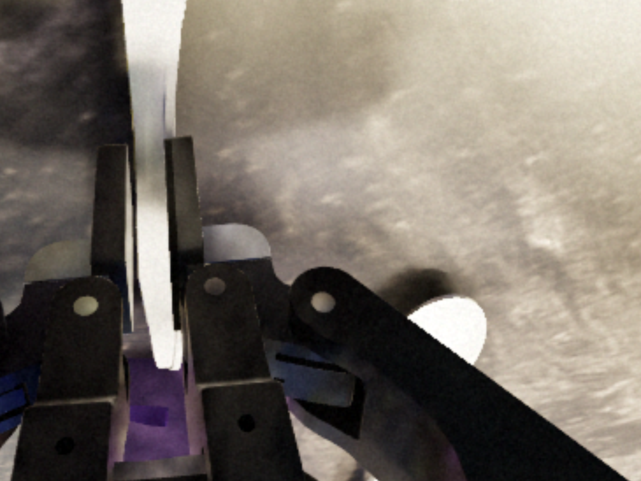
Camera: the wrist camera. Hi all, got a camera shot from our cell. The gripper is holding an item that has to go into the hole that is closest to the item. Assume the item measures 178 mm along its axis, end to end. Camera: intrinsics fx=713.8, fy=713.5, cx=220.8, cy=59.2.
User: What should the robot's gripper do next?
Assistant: Tilt the item's rear end 8° to the right, pivoting on its leading end. Move the item 4.2 mm to the left and 2.3 mm nearer to the camera. Then guide it straight in.
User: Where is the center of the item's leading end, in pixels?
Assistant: (168, 365)
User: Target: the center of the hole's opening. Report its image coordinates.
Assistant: (145, 416)
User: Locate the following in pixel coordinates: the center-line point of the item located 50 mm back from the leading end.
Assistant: (162, 228)
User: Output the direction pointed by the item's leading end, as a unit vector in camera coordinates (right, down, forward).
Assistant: [-0.01, 0.88, 0.48]
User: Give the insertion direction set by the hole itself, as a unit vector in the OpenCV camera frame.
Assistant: [-0.15, 0.88, 0.45]
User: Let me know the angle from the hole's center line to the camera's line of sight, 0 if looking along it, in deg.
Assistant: 36°
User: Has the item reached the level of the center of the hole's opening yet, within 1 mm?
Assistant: no
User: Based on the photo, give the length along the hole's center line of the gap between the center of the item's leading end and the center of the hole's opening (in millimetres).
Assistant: 19.3 mm
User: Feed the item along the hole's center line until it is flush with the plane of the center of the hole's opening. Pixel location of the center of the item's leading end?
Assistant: (160, 411)
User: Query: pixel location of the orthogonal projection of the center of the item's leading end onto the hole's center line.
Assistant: (152, 370)
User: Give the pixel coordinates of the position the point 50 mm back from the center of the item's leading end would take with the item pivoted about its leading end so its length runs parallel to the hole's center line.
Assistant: (191, 226)
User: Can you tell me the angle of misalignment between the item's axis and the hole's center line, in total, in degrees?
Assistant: 8°
